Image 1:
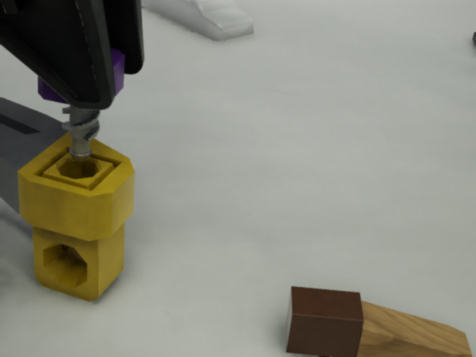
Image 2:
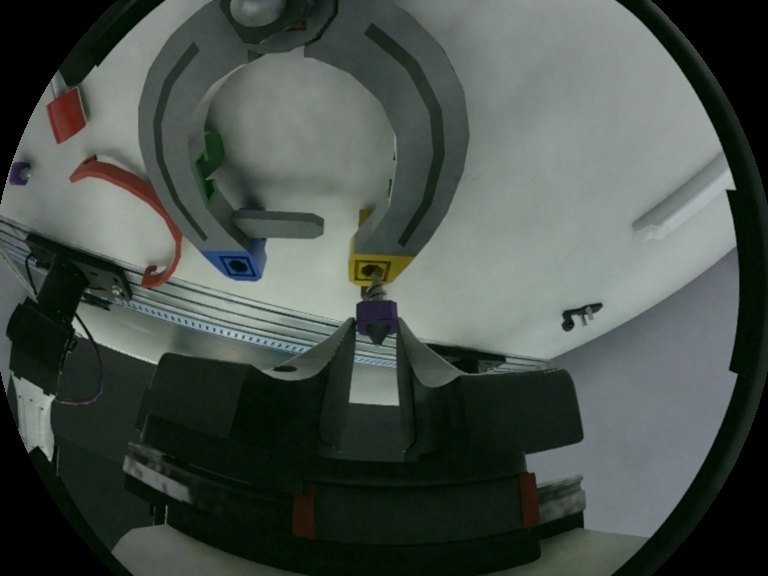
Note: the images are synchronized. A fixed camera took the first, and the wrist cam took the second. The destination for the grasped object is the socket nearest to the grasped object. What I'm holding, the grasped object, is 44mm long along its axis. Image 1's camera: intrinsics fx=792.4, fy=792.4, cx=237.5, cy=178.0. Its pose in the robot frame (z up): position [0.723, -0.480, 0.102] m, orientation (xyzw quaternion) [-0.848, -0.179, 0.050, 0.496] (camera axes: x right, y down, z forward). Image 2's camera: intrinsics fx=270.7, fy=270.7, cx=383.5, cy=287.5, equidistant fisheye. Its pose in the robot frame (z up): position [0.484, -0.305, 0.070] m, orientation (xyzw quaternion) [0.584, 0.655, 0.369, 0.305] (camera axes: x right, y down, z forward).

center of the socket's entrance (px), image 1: (78, 167)
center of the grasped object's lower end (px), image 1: (80, 158)
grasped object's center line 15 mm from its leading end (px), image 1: (81, 115)
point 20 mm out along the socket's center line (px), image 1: (78, 109)
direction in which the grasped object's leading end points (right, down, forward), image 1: [-0.12, 0.85, 0.51]
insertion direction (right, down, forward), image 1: [-0.09, 0.86, 0.50]
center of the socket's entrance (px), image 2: (371, 271)
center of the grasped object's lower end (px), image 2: (376, 273)
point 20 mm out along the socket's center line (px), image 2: (371, 301)
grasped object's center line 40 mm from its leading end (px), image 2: (377, 338)
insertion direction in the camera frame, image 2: [-0.03, -0.84, 0.54]
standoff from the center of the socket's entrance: 1.8 mm
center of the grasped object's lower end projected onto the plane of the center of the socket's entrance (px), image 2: (376, 271)
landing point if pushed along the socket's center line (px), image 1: (80, 163)

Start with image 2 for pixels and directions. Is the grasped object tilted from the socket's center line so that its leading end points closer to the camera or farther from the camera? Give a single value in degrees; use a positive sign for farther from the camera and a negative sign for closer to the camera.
-1

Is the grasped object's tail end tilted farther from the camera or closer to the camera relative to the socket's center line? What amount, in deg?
farther, 1 degree

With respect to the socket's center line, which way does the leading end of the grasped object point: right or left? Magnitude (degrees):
0 degrees

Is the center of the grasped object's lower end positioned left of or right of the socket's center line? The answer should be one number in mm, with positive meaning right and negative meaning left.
2.7

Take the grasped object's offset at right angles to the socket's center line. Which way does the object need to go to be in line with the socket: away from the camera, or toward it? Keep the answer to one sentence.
It needs to go away from the camera.

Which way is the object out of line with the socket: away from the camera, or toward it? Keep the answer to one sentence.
It is out of line toward the camera.

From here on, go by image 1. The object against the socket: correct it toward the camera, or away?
toward the camera
